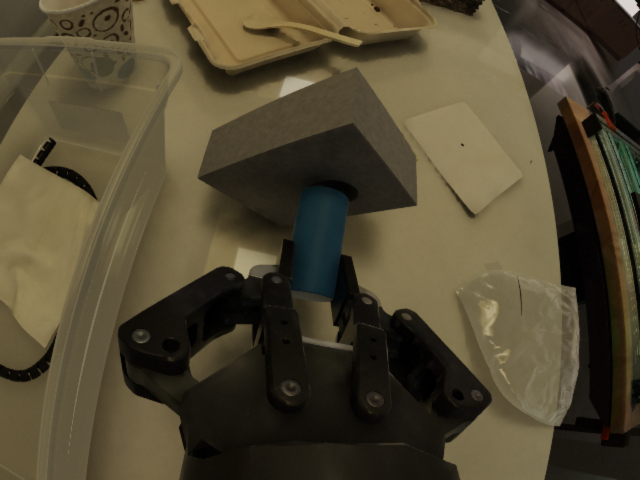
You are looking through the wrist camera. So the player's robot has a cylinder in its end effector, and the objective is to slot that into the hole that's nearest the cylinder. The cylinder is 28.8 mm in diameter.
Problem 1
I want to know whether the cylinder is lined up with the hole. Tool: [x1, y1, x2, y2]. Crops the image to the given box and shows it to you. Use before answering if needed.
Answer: [230, 160, 430, 360]
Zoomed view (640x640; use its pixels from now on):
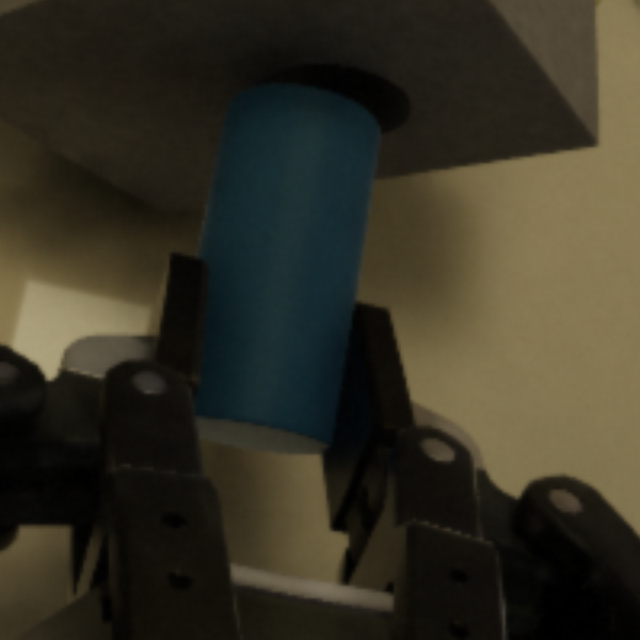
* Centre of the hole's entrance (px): (332, 104)
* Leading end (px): (303, 121)
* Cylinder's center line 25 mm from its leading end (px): (281, 247)
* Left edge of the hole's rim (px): (254, 95)
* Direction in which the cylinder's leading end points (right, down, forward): [0.16, -0.93, 0.32]
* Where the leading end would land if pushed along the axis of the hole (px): (307, 90)
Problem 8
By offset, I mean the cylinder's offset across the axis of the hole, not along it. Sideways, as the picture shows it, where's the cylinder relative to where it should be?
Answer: Too far left
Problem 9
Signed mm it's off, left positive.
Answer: 5.1 mm
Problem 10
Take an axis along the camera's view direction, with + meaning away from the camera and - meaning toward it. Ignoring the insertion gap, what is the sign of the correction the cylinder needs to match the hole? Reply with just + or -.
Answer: +
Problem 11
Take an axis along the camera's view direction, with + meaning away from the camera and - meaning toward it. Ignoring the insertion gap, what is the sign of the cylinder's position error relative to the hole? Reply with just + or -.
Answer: -
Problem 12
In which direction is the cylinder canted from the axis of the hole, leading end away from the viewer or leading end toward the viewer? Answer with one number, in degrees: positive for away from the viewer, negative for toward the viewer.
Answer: 0
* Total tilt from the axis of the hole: 3°
